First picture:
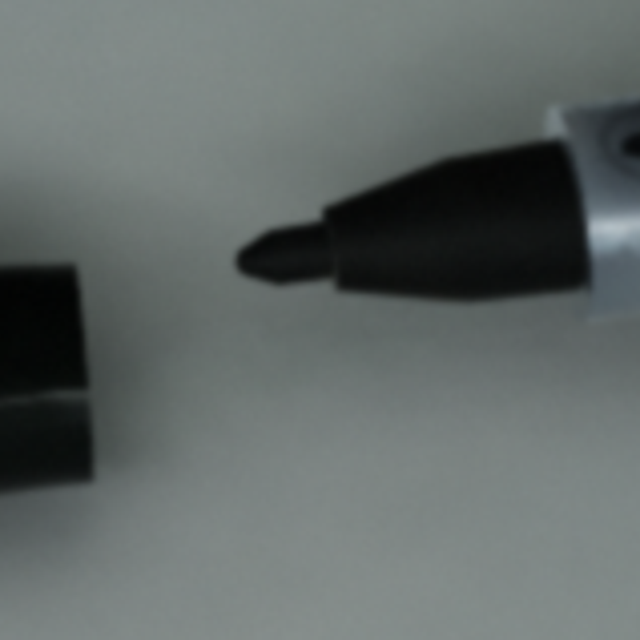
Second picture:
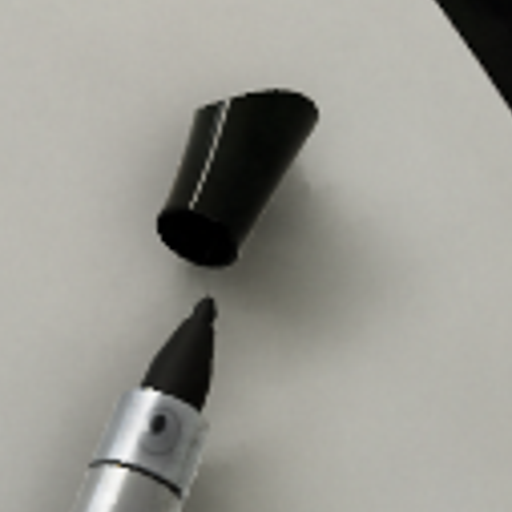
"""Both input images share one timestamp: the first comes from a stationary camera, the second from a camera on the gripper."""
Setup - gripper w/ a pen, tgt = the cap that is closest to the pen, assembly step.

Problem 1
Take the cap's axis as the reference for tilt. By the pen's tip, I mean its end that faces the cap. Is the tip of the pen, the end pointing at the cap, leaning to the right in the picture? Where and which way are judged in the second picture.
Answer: No
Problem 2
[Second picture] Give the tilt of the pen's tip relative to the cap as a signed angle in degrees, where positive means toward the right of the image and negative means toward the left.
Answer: -5°
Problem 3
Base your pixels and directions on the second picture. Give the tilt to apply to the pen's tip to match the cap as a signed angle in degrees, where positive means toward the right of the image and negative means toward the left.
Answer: +5°
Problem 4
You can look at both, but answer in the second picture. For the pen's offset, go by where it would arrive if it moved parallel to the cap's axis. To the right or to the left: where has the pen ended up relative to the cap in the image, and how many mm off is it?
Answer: To the right, 7 mm
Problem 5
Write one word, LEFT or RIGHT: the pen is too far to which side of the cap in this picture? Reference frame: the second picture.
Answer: RIGHT
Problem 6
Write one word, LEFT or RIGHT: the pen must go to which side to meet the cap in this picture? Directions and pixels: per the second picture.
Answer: LEFT
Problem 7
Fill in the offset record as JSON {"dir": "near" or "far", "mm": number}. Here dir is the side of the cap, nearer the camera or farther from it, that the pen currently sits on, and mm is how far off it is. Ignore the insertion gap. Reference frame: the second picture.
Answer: {"dir": "near", "mm": 2}
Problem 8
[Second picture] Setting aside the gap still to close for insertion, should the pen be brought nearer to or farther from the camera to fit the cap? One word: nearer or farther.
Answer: farther
